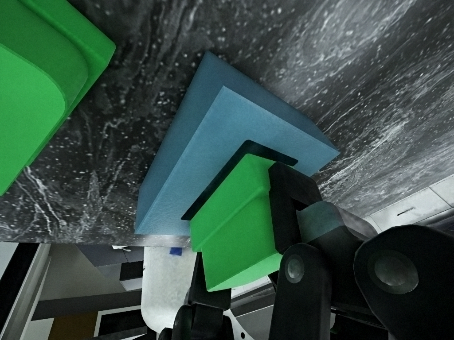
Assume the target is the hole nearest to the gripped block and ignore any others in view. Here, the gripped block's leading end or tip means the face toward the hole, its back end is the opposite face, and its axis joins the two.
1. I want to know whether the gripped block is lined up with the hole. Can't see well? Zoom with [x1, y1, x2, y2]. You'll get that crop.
[160, 100, 400, 340]
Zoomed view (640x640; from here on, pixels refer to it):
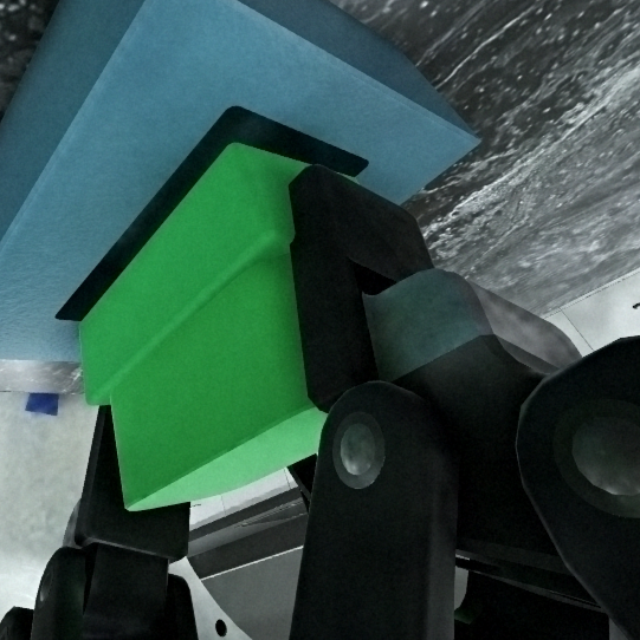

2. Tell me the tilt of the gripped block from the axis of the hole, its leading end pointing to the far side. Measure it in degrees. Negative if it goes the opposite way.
-1.2

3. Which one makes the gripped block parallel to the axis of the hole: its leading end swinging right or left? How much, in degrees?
right, 0.2 degrees

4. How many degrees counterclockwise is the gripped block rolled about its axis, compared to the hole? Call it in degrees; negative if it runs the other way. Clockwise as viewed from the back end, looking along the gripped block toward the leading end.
2.6

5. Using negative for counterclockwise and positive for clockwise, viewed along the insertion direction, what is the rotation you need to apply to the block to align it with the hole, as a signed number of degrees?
+2.6°

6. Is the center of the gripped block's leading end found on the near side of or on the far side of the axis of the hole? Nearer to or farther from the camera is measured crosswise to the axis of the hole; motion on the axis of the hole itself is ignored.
far side

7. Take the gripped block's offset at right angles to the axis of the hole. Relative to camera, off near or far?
Far
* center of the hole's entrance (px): [198, 247]
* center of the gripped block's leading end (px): [203, 259]
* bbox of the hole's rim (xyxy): [52, 102, 372, 329]
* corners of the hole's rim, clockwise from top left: [231, 102], [372, 162], [179, 329], [52, 318]
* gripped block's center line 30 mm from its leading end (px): [247, 404]
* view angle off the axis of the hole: 58.1 degrees
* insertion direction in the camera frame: [-0.22, -0.74, 0.63]
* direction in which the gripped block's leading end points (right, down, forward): [-0.22, -0.75, 0.62]
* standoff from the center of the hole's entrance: 1 mm
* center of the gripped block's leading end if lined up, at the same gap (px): [198, 250]
